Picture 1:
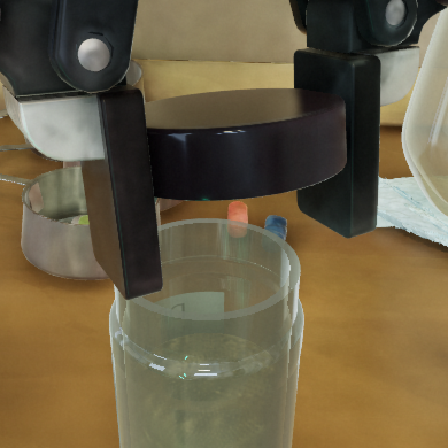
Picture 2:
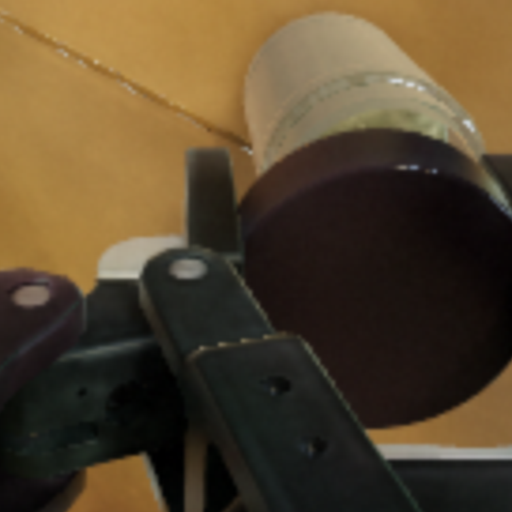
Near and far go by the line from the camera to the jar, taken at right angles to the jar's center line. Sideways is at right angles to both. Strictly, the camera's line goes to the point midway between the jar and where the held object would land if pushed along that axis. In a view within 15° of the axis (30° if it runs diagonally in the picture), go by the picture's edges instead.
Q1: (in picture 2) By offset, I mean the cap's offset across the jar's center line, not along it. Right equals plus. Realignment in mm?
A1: 6.4 mm
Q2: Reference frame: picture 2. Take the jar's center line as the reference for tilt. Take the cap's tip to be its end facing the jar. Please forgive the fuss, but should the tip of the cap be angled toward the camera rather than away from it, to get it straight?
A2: No
